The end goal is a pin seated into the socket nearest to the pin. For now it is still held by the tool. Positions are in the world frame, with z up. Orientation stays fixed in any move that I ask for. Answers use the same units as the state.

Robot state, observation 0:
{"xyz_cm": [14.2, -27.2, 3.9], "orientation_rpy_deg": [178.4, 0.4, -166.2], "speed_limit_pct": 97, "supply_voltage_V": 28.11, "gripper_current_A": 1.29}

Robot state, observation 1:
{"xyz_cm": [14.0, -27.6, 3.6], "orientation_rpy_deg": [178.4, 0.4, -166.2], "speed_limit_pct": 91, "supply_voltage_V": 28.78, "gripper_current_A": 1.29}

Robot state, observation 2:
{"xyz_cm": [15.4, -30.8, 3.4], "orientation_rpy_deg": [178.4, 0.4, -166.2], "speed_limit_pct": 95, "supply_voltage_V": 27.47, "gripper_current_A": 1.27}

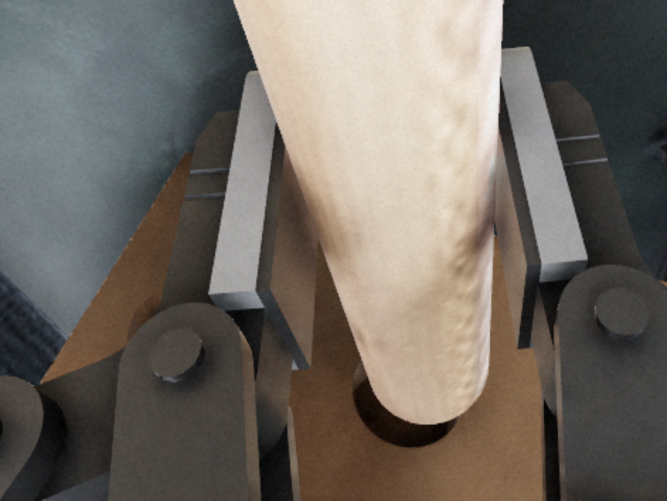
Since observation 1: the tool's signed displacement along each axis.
[1.4, -3.2, -0.2]
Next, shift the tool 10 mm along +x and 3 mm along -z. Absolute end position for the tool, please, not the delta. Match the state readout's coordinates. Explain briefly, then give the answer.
Now at [15.4, -30.8, 3.4]
Move by [1.0, 0.0, -0.3]
x: 15.4 + 1.0 = 16.4
y: -30.8 + 0.0 = -30.8
z: 3.4 - 0.3 = 3.1
=> [16.4, -30.8, 3.1]
